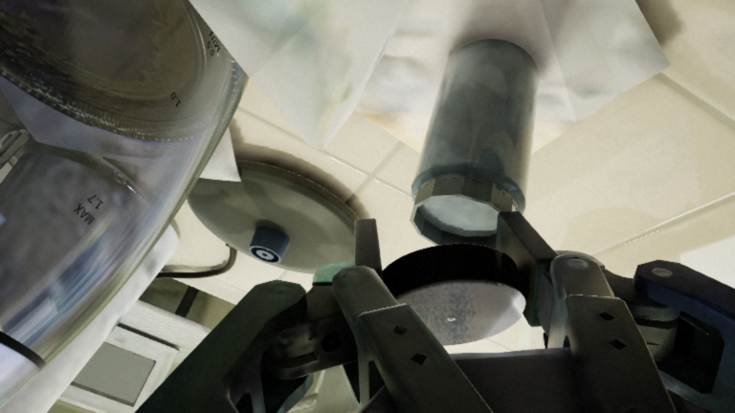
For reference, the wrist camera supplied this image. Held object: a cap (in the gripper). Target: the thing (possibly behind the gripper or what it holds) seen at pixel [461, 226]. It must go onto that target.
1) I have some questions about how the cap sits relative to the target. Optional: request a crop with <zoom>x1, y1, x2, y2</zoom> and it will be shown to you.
<zoom>260, 70, 560, 370</zoom>
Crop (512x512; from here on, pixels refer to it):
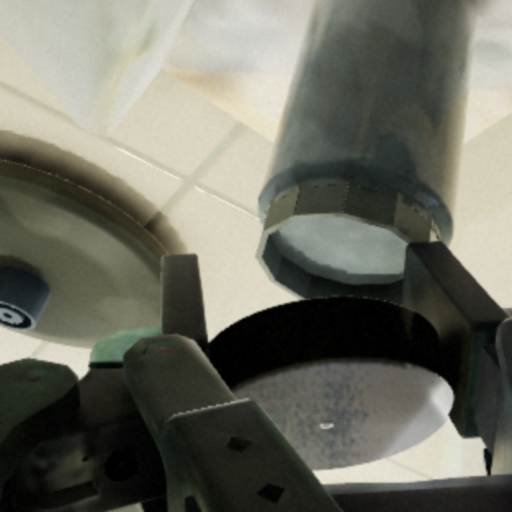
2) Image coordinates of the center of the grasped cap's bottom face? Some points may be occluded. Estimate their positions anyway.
[316, 362]
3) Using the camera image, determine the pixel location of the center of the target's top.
[344, 267]
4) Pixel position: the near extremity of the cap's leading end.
[326, 295]
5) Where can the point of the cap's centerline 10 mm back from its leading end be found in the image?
[325, 411]
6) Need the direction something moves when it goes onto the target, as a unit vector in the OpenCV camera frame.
[0.26, -0.80, 0.54]
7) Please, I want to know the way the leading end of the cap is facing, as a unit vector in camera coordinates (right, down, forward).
[-0.04, -0.79, 0.62]
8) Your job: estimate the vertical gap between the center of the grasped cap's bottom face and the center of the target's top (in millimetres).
28.4 mm
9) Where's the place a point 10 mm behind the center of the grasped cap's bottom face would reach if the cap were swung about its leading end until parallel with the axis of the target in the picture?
[307, 411]
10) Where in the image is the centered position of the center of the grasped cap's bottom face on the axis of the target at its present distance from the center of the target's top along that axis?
[320, 388]
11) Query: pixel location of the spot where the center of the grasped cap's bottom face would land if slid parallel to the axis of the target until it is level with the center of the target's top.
[341, 237]
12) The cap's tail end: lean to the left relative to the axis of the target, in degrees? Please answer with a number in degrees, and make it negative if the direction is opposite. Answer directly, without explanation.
-18
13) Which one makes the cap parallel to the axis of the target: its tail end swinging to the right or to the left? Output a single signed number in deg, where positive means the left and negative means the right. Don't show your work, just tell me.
18
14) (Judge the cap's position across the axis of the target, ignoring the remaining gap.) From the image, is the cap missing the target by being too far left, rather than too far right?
Yes
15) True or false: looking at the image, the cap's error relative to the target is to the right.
False
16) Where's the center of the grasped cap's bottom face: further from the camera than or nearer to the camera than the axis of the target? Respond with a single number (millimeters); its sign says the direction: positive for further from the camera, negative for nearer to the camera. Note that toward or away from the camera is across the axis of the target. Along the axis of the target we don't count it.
-10.7
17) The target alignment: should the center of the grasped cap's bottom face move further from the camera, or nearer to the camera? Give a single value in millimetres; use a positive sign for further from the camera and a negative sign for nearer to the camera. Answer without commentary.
10.7
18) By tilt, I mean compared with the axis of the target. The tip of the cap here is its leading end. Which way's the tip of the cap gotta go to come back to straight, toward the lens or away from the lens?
Toward
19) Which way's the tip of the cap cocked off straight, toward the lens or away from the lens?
Away
